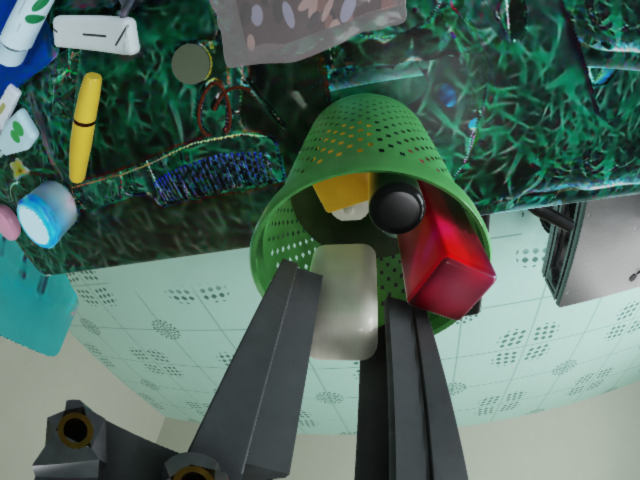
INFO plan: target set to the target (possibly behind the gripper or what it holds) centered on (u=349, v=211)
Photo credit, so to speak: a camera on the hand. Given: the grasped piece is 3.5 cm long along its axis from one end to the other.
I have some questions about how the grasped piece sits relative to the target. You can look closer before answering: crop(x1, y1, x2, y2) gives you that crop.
crop(240, 180, 490, 430)
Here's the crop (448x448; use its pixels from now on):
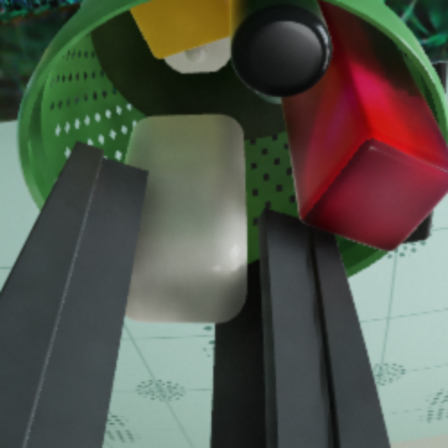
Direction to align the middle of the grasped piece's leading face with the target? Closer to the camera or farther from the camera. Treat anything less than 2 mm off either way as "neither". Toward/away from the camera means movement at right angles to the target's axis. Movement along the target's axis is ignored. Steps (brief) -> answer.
Leading end at (188, 157), target at (195, 56)
Gap along the axis ≈ 48.4 mm
Pushed straight on, it lands at (198, 31)
Its miss has a component of 25.5 px closer to the camera
Scale that way ≈ 3.2 px/mm
Offset = 25.5 / 3.2 = 8.0 mm
Answer: Farther
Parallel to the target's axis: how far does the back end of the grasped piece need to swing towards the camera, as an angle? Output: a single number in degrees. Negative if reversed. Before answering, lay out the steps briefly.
Leading end at (188, 157)
30 mm back along its center line: (178, 274)
If it were straight, that would be at (178, 283)
The difference has a component of 8.5 px closer to the camera
At about 3.6 px/mm, that's 8.5 / 3.6 = 2.4 mm
Its back end leans asin(2.4 / 30) = 5° that way, so its leading end points farther from the camera
Answer: -5
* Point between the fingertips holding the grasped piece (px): (184, 241)
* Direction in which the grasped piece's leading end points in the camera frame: [0.11, -0.55, 0.83]
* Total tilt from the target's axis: 5°
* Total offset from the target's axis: 8.0 mm
